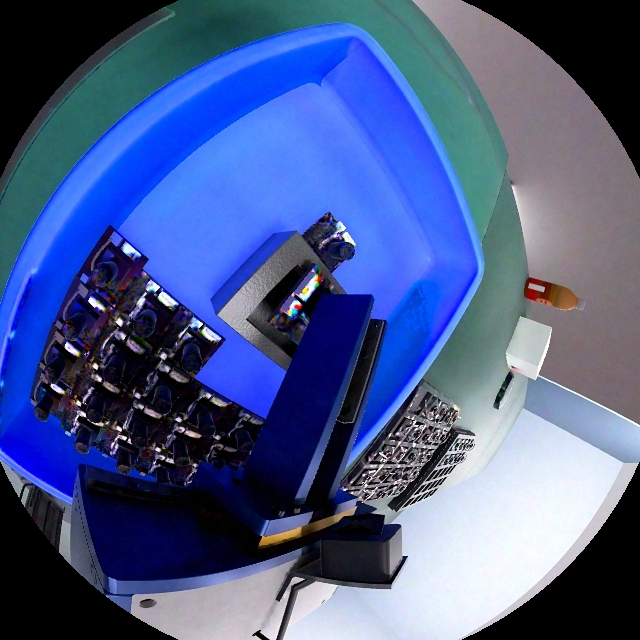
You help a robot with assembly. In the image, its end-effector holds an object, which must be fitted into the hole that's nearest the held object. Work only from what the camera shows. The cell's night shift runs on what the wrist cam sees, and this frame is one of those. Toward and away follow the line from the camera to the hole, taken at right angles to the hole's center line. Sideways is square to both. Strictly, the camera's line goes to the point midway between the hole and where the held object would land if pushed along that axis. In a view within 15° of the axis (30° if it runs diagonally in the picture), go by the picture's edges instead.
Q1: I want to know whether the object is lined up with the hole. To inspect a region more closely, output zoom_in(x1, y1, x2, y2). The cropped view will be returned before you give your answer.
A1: zoom_in(210, 210, 420, 420)
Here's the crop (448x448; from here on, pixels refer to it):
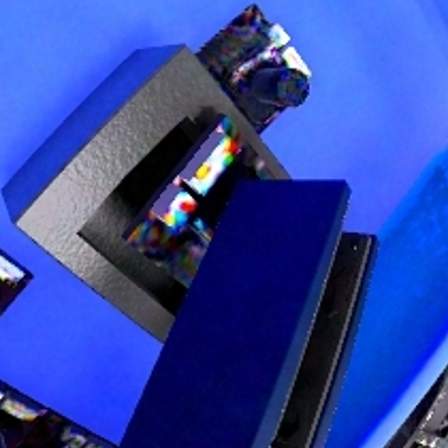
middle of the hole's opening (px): [181, 223]
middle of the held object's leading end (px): [212, 214]
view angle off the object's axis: 43°
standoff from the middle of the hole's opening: 5 mm
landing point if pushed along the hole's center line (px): [203, 209]
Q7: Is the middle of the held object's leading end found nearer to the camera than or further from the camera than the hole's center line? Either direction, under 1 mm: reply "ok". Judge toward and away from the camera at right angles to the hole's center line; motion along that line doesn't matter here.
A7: further
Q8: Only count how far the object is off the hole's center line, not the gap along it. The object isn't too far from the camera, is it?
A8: Yes, it is.
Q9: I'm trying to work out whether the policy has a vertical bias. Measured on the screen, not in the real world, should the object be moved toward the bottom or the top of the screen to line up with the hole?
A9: Bottom
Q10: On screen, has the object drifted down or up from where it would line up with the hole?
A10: Up
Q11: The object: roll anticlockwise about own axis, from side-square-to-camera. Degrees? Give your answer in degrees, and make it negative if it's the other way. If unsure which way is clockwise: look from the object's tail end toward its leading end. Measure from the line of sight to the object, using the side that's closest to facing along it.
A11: -11
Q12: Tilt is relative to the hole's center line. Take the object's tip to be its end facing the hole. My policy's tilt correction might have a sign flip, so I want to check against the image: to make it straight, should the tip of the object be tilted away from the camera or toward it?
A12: The tip should be tilted away from the camera.
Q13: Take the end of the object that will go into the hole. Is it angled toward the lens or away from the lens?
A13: Toward the lens
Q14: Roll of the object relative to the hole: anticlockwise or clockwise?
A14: anticlockwise
